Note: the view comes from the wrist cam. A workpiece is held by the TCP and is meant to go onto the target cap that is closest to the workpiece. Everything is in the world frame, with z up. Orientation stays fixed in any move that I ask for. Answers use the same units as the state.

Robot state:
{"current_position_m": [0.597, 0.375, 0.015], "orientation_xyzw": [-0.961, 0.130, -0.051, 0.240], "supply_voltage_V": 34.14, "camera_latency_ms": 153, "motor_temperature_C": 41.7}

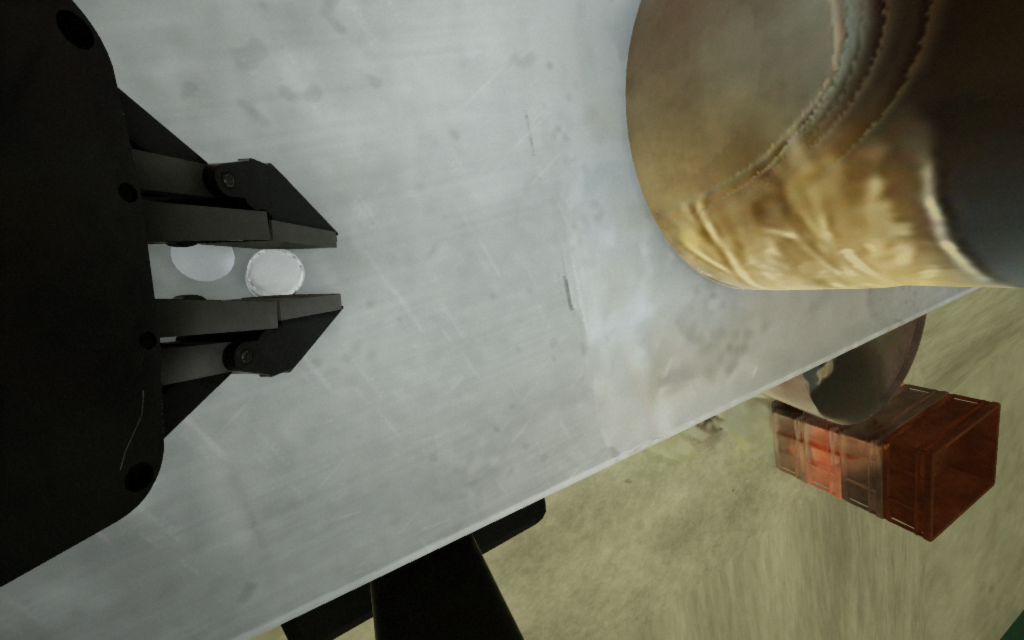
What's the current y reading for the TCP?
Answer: 0.375 m
